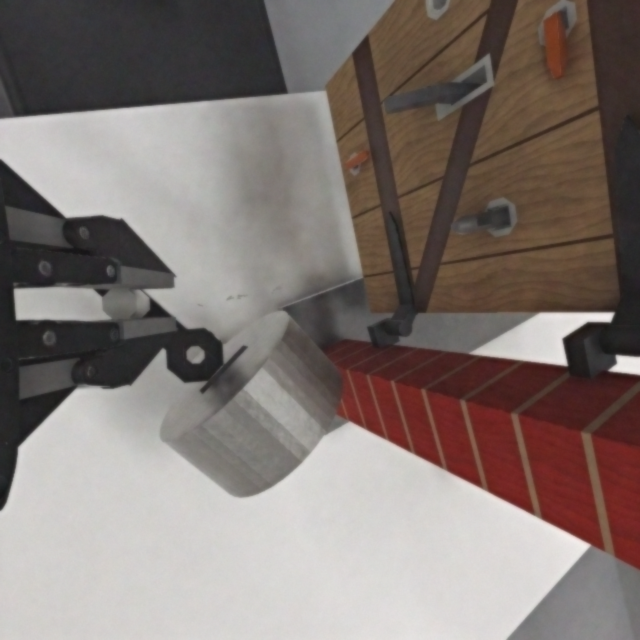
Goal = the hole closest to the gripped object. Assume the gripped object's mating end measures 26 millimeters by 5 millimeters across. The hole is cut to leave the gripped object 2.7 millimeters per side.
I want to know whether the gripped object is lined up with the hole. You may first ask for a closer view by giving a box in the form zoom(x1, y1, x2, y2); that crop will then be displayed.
zoom(100, 220, 280, 400)
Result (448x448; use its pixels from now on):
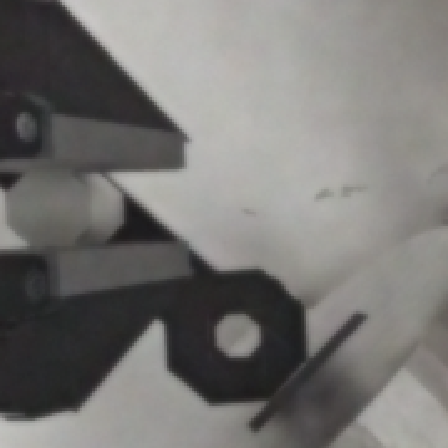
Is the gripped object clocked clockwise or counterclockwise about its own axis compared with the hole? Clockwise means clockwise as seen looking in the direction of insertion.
Clockwise
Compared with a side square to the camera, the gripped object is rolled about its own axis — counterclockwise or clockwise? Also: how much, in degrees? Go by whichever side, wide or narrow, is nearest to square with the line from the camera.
Clockwise, 10 degrees
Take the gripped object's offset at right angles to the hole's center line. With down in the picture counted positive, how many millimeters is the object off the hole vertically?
3.9 mm
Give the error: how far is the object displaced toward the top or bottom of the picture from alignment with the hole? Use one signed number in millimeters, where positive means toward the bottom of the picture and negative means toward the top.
+3.9 mm
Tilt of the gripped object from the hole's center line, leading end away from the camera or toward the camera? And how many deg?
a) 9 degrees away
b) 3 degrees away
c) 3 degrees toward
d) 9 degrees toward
d
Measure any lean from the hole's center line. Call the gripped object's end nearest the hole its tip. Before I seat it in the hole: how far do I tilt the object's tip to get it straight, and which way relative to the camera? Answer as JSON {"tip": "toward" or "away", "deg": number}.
{"tip": "away", "deg": 9}
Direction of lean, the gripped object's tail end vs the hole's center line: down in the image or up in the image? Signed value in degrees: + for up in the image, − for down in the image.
-2
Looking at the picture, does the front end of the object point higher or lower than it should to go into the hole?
higher
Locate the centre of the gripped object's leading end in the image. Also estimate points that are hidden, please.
[288, 378]
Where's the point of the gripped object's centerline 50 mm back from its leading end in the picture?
[85, 205]
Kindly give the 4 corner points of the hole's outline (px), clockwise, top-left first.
[356, 311], [369, 315], [255, 434], [246, 424]
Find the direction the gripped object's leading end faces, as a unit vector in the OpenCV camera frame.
[0.71, 0.68, 0.18]
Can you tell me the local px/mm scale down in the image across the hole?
5.1
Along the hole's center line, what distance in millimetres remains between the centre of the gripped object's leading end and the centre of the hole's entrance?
1.9 mm
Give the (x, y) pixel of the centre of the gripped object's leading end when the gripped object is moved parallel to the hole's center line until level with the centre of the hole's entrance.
[295, 384]
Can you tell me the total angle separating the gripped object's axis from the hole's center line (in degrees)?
10 degrees
